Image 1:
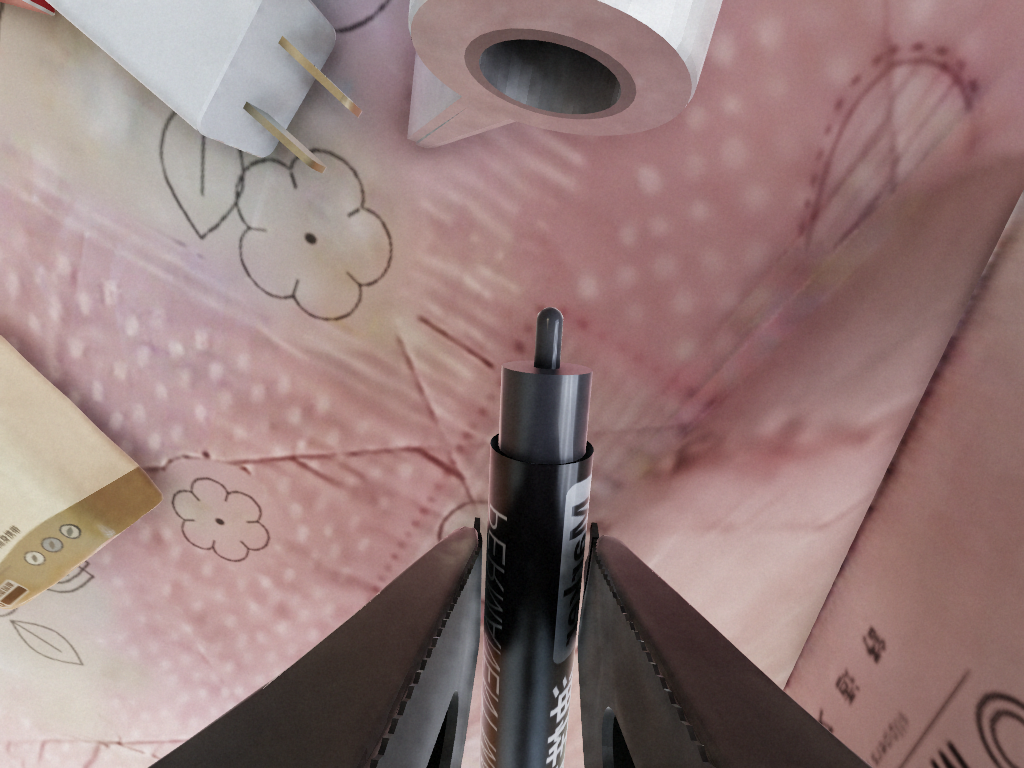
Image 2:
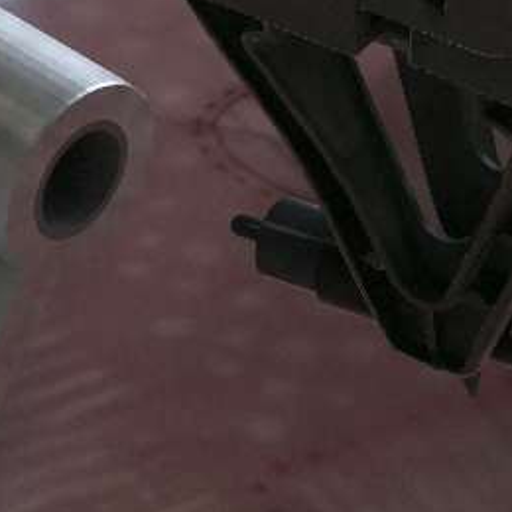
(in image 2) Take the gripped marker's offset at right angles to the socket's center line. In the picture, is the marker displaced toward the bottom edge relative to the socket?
No
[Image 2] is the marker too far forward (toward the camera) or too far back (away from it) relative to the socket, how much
too far back, 2 mm
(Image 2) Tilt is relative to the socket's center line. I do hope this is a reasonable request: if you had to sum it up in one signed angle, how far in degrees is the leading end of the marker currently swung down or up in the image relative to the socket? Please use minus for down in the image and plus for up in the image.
-11.2°
